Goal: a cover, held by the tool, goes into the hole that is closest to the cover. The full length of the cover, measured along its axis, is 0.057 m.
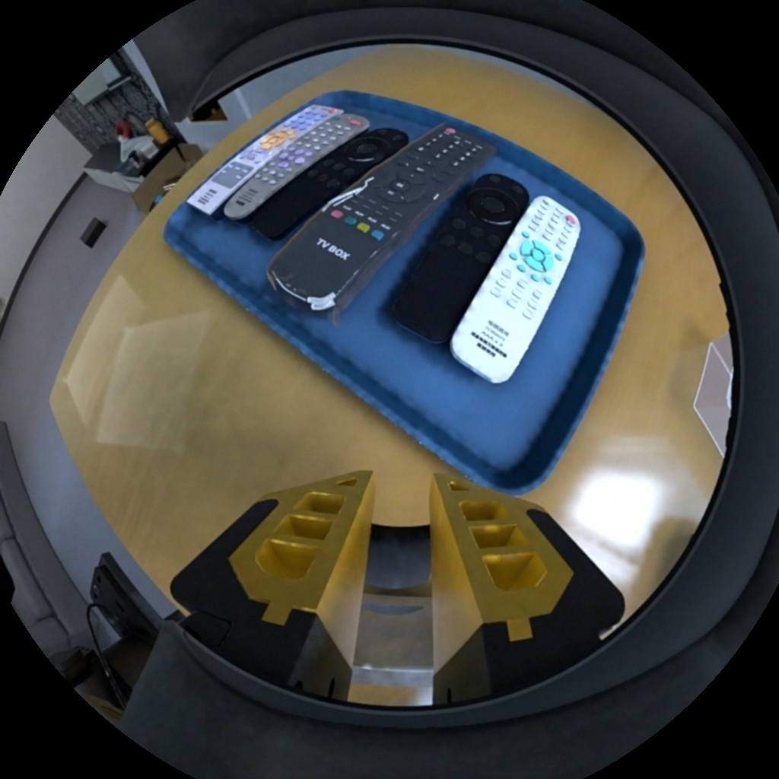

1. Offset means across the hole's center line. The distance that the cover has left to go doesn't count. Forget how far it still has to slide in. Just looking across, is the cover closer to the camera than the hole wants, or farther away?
farther away
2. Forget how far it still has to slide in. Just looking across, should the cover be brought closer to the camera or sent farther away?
closer
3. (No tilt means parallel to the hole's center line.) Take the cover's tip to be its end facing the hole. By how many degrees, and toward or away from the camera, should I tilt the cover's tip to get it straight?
16 degrees, toward the camera.
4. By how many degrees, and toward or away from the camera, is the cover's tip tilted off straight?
16 degrees, away from the camera.
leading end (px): [390, 583]
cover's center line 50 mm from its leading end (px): [393, 536]
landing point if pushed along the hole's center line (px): [388, 606]
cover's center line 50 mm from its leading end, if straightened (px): [393, 508]
